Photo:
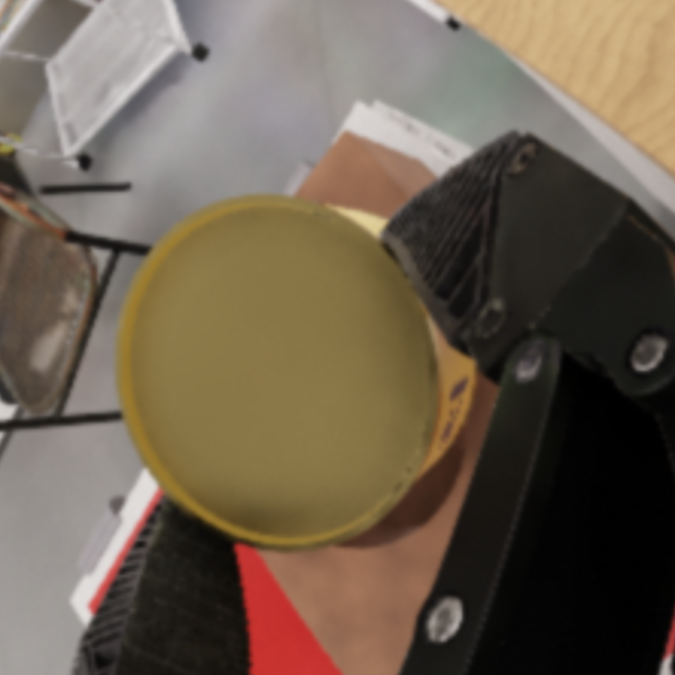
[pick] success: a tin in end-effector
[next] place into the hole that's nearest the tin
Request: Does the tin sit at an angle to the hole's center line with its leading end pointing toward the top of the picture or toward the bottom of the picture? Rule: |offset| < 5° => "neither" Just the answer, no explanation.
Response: Up
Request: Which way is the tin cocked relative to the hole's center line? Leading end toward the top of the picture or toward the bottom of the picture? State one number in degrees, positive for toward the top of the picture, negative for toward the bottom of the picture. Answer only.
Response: 6
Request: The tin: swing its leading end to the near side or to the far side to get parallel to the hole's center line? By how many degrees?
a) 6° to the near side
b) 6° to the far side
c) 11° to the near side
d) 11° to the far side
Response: c
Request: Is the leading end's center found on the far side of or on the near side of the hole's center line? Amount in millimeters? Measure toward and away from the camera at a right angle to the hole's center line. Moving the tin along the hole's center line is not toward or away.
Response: Near side, 8.6 mm
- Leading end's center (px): (333, 356)
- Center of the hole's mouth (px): (339, 415)
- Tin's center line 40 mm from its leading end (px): (257, 378)
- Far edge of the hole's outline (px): (237, 425)
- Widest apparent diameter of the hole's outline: 273 px
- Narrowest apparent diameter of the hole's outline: 228 px
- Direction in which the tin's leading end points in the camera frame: [0.40, 0.07, 0.91]
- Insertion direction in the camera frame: [0.59, 0.12, 0.80]
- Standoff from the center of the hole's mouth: 11.7 mm
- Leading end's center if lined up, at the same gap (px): (314, 420)
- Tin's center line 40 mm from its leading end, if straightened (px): (223, 363)
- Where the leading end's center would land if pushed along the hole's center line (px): (358, 354)
